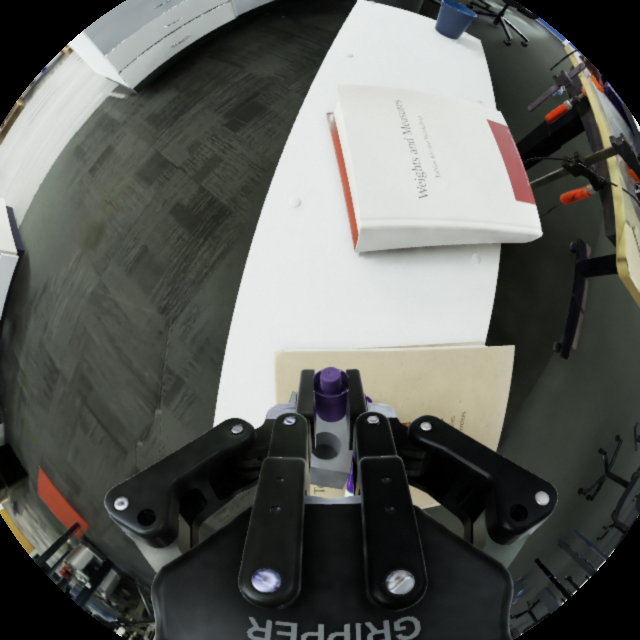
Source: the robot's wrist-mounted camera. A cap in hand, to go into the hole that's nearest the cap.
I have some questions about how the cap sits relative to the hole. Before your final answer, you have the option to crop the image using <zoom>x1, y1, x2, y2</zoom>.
<zoom>230, 320, 380, 470</zoom>
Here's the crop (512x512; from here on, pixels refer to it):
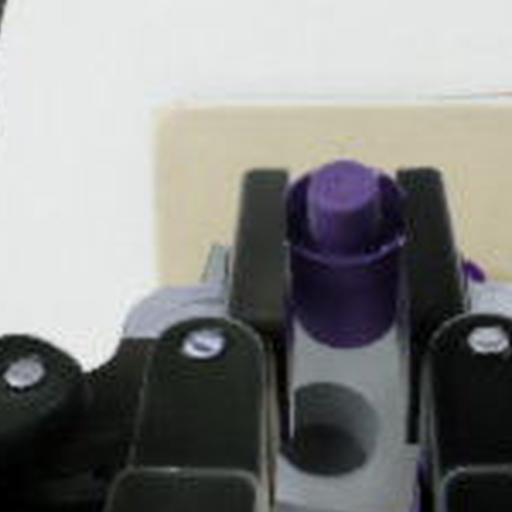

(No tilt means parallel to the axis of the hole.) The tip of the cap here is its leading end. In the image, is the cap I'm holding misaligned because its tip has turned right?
Yes

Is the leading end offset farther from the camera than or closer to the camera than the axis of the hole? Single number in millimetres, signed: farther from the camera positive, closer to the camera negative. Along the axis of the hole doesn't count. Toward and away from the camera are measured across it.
5.6

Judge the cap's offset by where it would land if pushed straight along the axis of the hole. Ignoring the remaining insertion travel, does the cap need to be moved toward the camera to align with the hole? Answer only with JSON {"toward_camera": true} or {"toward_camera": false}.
{"toward_camera": true}
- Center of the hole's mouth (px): (326, 428)
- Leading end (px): (346, 307)
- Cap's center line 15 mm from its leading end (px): (345, 248)
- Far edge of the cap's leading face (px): (353, 267)
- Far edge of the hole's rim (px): (334, 383)
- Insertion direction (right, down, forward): [-0.07, 0.82, 0.57]
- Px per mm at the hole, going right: 5.6
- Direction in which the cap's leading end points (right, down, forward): [0.04, 0.81, 0.58]
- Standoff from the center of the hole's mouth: 30.8 mm
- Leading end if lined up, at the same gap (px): (342, 337)
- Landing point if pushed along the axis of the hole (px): (329, 401)
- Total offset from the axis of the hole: 5.6 mm
